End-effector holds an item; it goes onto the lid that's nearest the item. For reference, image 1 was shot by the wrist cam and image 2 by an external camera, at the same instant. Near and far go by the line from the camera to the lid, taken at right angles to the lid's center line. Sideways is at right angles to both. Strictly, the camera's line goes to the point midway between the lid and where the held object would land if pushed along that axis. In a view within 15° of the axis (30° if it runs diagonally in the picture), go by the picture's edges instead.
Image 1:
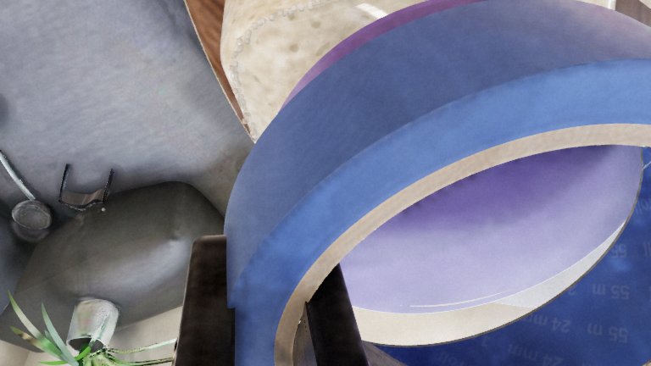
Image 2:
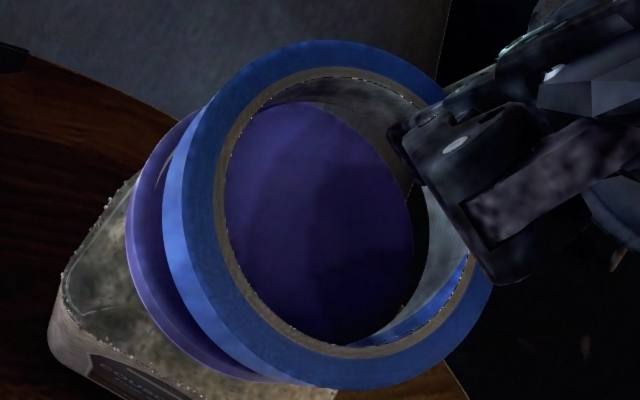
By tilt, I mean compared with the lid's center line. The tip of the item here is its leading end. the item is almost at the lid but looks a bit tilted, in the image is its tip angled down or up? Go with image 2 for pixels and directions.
its tip is angled up.

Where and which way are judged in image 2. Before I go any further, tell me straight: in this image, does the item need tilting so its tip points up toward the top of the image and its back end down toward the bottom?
No

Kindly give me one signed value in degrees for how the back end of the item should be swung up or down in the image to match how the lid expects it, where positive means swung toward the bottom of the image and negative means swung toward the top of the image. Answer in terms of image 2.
-7.4°

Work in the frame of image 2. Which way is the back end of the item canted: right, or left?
It's canted right.

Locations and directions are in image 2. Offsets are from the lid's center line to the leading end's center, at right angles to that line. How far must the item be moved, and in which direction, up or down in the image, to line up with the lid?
1.1 mm up

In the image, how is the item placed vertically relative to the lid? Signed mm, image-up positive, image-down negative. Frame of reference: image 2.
-1.1 mm

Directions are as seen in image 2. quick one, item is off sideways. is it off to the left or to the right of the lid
to the right

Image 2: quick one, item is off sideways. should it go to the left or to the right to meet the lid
to the left

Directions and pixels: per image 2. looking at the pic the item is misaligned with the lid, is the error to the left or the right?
to the right
